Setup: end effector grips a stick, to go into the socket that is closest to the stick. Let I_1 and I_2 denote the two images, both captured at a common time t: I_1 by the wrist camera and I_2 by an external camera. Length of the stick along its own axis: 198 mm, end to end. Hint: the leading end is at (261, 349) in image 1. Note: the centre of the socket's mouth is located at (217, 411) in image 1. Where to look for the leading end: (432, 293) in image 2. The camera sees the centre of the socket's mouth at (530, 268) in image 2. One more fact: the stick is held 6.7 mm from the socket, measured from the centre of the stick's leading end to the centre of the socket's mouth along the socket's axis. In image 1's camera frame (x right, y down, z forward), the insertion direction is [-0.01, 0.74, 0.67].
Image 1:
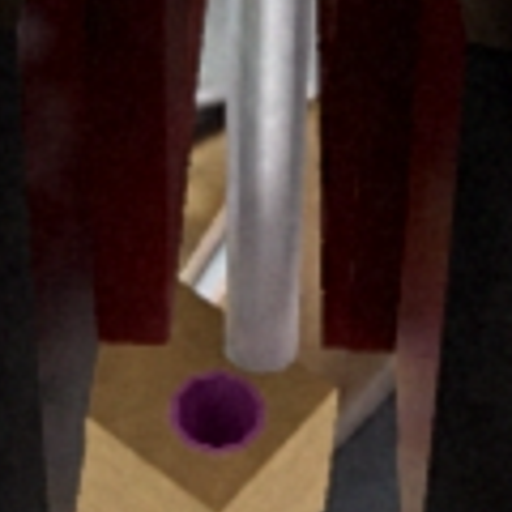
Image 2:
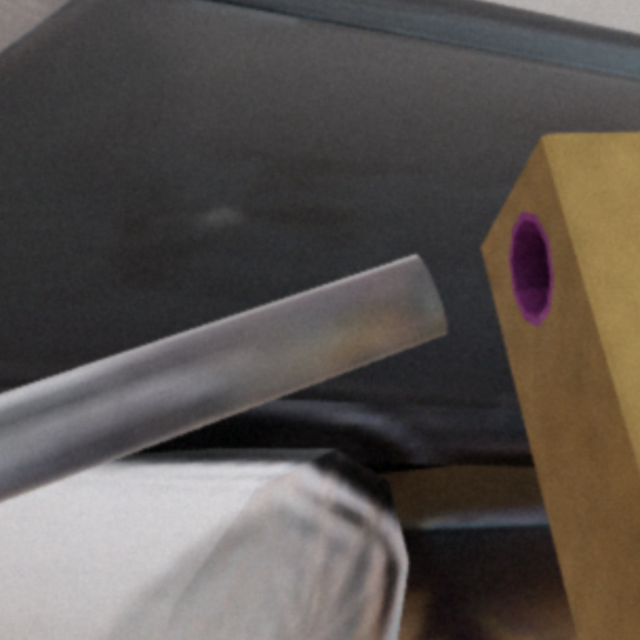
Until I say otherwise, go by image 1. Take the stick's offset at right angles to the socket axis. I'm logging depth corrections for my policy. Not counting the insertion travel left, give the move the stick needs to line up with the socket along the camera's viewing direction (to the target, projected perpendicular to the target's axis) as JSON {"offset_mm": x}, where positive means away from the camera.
{"offset_mm": -3.4}
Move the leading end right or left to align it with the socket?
Left
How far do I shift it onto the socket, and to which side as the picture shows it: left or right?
4.1 mm to the left
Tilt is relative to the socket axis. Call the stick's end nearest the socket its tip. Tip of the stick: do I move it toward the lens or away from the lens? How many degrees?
Away from the lens, 15°
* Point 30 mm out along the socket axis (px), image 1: (217, 240)
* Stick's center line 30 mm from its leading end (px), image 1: (267, 94)
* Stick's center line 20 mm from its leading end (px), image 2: (166, 388)
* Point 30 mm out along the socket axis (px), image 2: (98, 313)
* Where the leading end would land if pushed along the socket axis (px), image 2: (509, 284)
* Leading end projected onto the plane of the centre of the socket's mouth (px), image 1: (259, 383)
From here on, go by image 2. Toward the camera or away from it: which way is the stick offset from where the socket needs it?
Away
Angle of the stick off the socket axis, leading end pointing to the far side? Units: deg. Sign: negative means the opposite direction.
-7
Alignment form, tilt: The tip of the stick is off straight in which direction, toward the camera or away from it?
The tip is off straight by 7° toward the camera.
